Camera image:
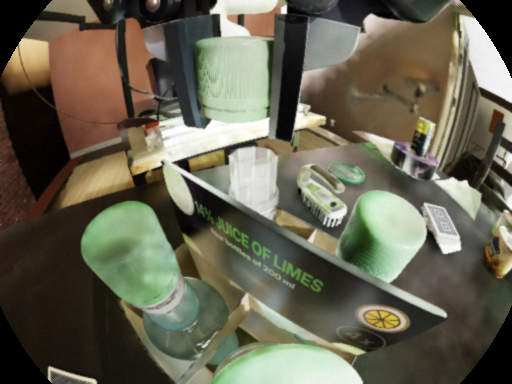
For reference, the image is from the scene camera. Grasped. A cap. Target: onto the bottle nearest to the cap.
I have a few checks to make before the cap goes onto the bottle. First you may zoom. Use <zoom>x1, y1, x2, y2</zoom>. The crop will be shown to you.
<zoom>110, 0, 380, 270</zoom>
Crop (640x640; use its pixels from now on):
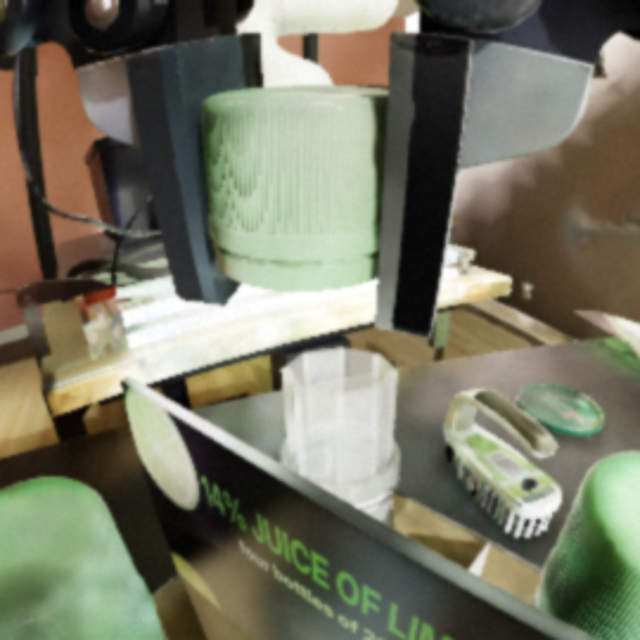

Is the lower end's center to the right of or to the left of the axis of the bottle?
Left

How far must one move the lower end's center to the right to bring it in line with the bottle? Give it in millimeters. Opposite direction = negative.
4.6

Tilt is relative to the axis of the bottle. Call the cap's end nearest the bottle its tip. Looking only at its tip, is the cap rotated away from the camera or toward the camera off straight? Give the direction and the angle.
Away from the camera, 12.7°

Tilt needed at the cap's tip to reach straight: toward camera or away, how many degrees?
Toward, 12.7°

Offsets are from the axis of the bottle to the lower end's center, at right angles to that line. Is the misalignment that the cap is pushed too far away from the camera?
No

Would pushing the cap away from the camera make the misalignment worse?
No

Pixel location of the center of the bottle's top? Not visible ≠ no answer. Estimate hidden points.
(339, 369)

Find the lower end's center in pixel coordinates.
(307, 251)

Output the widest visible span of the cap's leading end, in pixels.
180

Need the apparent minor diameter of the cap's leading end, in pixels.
71

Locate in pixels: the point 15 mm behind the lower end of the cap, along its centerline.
(306, 147)

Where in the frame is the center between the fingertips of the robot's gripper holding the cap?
(316, 281)

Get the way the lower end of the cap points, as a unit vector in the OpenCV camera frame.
[-0.03, 0.66, 0.75]

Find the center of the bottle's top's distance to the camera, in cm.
8.2 cm

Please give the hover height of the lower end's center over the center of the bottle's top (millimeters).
23.2

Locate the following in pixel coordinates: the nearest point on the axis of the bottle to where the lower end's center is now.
(338, 240)

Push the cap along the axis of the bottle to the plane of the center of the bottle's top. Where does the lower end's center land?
(312, 395)

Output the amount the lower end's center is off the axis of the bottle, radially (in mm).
10.6
